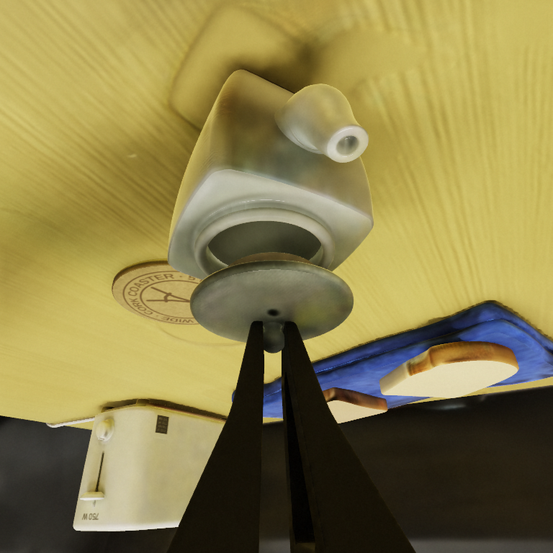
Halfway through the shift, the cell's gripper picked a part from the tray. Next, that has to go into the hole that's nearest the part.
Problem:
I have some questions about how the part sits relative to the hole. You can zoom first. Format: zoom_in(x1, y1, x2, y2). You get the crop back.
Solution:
zoom_in(150, 150, 370, 370)
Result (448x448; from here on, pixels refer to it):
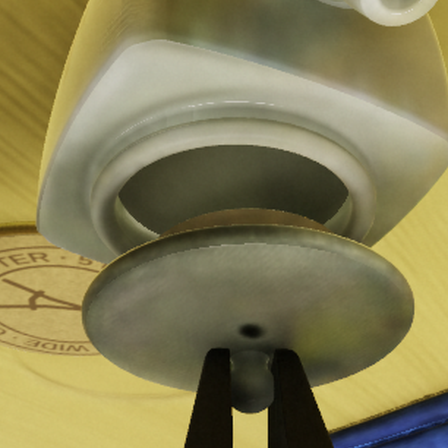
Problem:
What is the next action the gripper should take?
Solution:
Shift the part 2.0 mm to the left and 8.9 mm toward the viewer. Then slide it straight in.
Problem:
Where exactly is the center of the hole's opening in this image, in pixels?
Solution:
[235, 224]
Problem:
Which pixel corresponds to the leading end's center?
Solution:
[247, 268]
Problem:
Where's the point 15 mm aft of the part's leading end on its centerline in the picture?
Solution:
[249, 344]
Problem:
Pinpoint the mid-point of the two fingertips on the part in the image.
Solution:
[249, 363]
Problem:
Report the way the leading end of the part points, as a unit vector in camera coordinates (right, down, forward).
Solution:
[-0.03, -0.84, 0.54]
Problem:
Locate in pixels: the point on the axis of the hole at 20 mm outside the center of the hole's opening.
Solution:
[236, 331]
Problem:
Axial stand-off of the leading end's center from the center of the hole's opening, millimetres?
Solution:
3.2 mm
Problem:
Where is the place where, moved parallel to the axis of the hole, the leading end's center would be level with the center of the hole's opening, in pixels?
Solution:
[247, 252]
